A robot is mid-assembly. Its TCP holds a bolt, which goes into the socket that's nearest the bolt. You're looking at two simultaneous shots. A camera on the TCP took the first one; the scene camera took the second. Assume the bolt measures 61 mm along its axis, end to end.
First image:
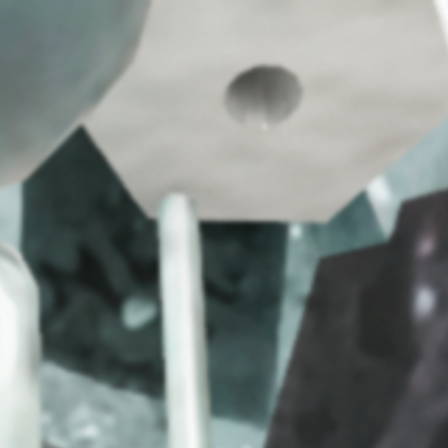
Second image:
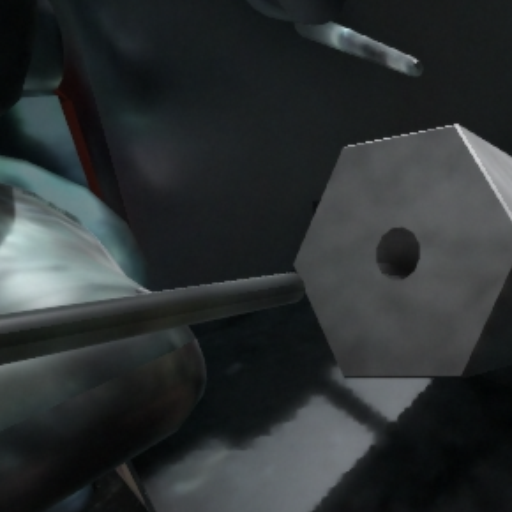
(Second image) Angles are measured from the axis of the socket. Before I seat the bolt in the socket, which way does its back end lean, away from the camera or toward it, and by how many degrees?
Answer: Toward the camera, by 3.6 degrees.

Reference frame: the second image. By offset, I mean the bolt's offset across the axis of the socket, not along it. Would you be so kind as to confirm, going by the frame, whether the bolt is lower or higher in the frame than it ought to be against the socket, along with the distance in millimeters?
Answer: Lower, 6.2 mm

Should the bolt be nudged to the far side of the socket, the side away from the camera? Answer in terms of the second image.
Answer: No

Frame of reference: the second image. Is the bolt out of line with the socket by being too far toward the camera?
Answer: No

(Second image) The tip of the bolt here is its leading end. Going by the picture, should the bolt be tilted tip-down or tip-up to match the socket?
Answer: tip-down

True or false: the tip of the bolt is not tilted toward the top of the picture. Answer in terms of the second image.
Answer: False

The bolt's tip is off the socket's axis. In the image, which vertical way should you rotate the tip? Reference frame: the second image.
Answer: Down
